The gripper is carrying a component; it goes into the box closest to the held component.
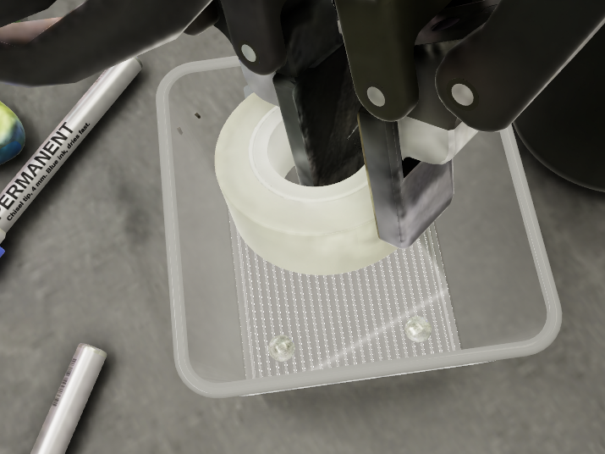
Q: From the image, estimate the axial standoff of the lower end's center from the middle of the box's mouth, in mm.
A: 8.5 mm

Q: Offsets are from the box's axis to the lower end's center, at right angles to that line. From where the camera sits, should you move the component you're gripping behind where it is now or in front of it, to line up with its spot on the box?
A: Behind

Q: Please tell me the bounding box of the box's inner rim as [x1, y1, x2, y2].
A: [164, 30, 557, 388]

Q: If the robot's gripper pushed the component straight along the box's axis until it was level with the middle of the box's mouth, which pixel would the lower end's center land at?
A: (332, 203)

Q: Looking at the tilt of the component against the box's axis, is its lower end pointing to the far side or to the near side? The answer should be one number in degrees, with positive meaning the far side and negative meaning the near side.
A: -12

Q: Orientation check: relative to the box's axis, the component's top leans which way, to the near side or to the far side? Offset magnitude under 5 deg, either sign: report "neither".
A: Far side

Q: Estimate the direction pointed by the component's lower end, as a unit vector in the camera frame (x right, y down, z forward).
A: [0.16, 0.53, 0.83]

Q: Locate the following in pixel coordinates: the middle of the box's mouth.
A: (344, 194)

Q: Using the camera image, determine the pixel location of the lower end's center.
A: (332, 191)
